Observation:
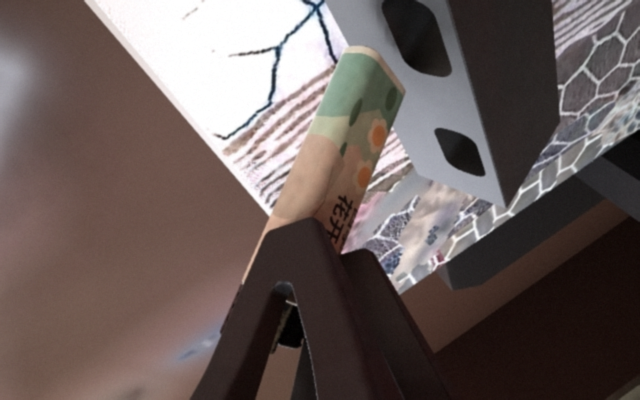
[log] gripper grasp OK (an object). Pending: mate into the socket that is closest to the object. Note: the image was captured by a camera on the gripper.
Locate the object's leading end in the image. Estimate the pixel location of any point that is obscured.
[376, 70]
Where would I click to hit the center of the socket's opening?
[417, 40]
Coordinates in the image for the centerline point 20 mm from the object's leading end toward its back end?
[349, 133]
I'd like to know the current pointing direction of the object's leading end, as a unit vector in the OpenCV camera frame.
[0.38, -0.91, 0.18]
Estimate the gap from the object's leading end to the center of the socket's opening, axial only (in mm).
13.6
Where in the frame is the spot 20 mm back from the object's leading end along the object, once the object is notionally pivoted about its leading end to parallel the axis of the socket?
[336, 125]
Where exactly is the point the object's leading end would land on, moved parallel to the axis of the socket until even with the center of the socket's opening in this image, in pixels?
[402, 34]
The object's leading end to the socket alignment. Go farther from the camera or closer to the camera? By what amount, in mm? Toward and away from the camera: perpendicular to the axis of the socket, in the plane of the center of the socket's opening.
2.3 mm closer
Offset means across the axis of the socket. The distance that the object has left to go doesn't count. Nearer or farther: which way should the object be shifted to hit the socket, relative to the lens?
Nearer
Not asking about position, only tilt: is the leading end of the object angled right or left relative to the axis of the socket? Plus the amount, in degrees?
12.1° left
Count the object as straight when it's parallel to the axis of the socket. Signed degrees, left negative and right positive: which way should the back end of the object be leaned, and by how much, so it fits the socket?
-12.1°
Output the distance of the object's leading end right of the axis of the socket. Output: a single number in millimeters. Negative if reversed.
-4.4
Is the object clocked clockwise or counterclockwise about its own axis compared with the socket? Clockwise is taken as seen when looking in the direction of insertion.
counterclockwise
